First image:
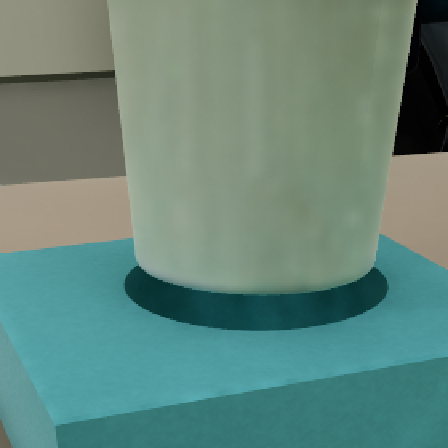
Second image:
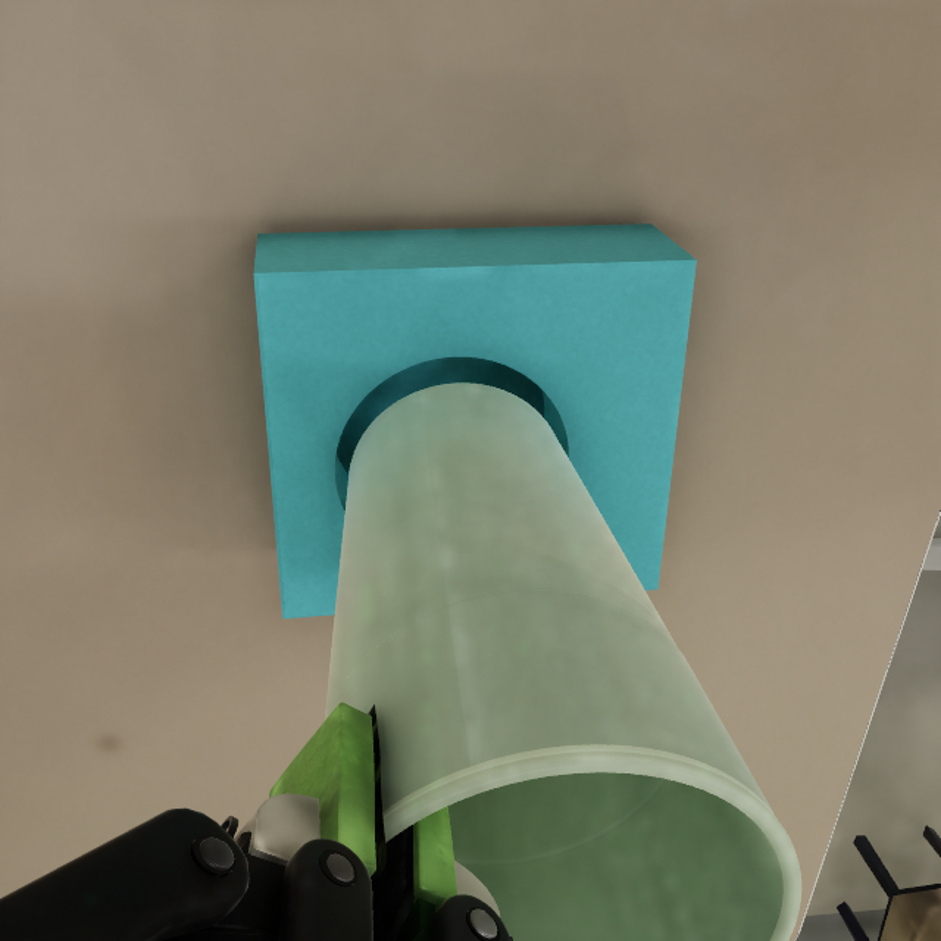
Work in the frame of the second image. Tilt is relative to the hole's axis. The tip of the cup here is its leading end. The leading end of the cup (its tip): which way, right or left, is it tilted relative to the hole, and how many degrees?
Right, 3°
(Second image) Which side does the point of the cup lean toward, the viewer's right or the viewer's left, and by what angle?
The viewer's right, 3°
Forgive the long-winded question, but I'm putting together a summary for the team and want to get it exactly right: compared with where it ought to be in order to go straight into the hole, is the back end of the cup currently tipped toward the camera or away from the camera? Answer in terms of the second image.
Away
